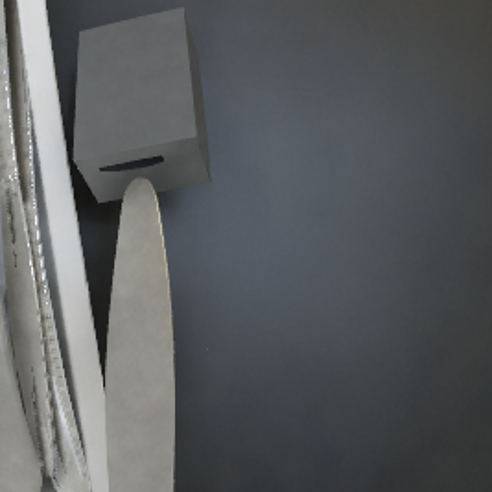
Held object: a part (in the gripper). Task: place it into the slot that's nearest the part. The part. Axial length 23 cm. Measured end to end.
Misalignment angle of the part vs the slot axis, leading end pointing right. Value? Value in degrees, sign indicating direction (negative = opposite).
0

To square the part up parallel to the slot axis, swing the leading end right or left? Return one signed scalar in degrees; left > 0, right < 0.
0

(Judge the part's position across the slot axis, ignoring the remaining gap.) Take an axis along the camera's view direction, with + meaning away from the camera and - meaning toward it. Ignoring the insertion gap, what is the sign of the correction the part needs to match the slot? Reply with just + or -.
-

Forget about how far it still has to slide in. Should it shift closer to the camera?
Yes

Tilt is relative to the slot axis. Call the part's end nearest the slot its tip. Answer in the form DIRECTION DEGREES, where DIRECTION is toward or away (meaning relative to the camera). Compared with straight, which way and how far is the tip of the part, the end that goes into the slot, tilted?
toward 9

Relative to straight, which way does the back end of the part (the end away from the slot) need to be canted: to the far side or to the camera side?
Camera side

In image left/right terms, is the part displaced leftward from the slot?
No
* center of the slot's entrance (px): x=131, y=165
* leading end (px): x=139, y=177
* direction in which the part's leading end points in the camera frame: [-0.01, -0.95, 0.32]
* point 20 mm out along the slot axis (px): x=132, y=225
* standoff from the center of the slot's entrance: 2.3 mm
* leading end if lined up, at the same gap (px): x=131, y=172
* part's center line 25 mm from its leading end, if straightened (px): x=141, y=254
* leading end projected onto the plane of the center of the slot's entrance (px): x=139, y=171
